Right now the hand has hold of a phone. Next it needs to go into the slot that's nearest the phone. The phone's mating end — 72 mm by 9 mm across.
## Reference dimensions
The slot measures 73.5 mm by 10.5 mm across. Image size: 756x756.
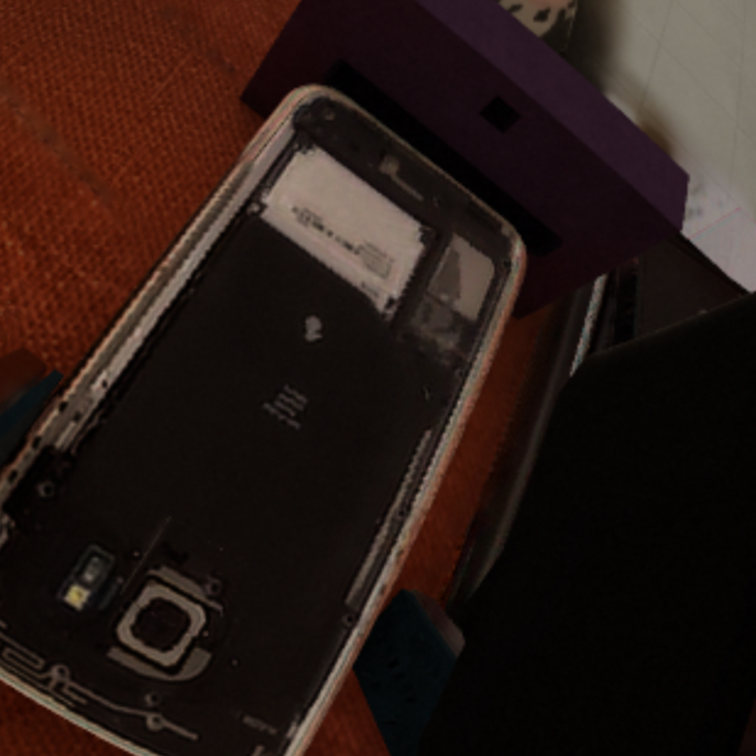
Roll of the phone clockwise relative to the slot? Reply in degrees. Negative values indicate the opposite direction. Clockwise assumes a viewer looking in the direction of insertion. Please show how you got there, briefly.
Across its leading end, its midline runs from (321,88) to (512,236)
Matched to the slot, that would run from (321,88) to (512,236)
So it's rolled about 0°
Final answer: 0

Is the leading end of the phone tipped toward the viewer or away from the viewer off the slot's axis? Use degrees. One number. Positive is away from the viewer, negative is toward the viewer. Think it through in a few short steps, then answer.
If it were straight, the phone would be seen about 46° from end-on
It's seen about 49° from end-on
Its rear end leans 49 - 46 = 3° away from the viewer, so its leading end points toward the viewer
Final answer: -3

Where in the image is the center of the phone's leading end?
(420,164)

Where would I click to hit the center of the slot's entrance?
(445,162)

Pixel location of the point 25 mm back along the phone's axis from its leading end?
(379,238)

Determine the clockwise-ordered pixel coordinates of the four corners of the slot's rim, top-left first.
(338,55), (566,243), (539,259), (319,80)

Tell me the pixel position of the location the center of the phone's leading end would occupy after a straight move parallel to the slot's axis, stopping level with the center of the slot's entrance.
(424,157)

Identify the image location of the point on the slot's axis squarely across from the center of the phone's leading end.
(441,170)
